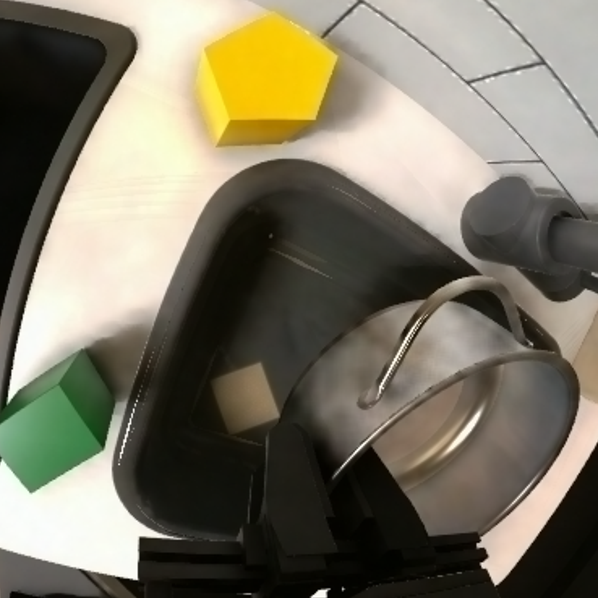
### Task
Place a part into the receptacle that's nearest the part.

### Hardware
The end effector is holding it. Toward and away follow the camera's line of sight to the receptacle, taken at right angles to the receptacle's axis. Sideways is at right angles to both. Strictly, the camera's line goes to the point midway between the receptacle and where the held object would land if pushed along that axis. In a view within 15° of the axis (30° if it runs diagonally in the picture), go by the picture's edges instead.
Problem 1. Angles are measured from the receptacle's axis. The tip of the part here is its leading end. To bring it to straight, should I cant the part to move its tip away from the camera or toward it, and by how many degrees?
Tip away from the camera, 11°
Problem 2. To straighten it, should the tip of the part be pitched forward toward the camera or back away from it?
The tip should be pitched back away from the camera.
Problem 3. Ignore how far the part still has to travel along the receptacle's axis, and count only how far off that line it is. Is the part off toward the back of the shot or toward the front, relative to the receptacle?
Toward the front
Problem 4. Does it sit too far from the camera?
No.
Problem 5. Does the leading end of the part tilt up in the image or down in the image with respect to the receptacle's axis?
up
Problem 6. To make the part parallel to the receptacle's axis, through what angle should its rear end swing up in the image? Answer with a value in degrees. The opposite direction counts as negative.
9
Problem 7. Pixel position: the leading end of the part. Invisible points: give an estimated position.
[391, 406]
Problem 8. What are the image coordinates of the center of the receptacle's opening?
[390, 428]
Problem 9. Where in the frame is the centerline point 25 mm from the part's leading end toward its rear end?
[421, 444]
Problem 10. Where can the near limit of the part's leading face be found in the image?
[326, 351]
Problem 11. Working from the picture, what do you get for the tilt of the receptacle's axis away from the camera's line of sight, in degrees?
42
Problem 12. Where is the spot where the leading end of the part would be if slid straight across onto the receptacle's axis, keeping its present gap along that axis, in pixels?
[403, 440]
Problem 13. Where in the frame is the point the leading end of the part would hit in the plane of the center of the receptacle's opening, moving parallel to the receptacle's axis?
[378, 395]
